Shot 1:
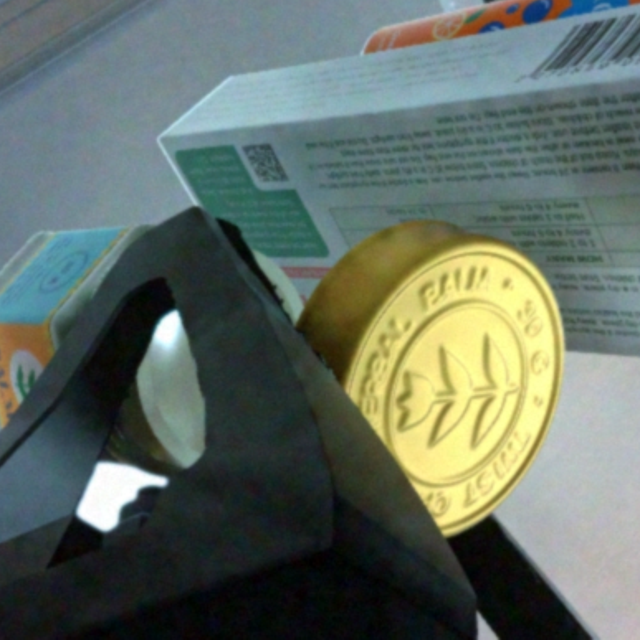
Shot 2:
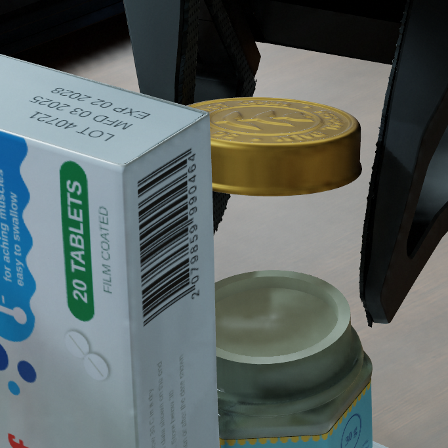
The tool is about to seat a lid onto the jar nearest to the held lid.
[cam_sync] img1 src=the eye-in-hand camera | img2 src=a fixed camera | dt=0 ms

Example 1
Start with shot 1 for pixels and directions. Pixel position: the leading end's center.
(404, 371)

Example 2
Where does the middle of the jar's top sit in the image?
(230, 358)

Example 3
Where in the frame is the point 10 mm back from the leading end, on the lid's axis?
(458, 393)

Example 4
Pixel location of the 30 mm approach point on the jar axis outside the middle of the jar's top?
(376, 369)

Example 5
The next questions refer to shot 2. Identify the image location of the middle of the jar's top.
(267, 315)

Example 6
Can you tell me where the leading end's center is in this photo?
(262, 168)

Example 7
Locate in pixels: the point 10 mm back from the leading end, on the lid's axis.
(263, 121)

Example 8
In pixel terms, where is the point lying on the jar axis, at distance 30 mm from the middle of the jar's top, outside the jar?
(260, 193)

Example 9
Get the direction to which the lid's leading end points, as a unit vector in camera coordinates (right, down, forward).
[-0.03, 0.95, 0.30]

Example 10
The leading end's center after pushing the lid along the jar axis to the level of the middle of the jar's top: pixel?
(270, 314)

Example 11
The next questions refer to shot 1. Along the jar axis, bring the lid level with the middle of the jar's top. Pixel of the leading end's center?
(226, 359)

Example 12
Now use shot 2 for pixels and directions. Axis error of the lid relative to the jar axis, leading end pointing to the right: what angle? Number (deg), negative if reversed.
-4

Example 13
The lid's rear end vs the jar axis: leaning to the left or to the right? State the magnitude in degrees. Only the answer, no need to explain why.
4 deg right

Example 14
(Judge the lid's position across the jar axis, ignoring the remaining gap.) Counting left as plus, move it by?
0.8 mm

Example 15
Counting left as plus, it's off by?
-0.8 mm

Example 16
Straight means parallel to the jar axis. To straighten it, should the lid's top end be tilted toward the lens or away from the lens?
Toward the lens, 14 degrees.

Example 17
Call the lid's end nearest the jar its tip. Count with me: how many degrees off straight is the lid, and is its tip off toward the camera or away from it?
14 degrees, toward the camera.

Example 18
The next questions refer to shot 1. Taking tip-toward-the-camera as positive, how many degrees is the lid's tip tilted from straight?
-7 degrees
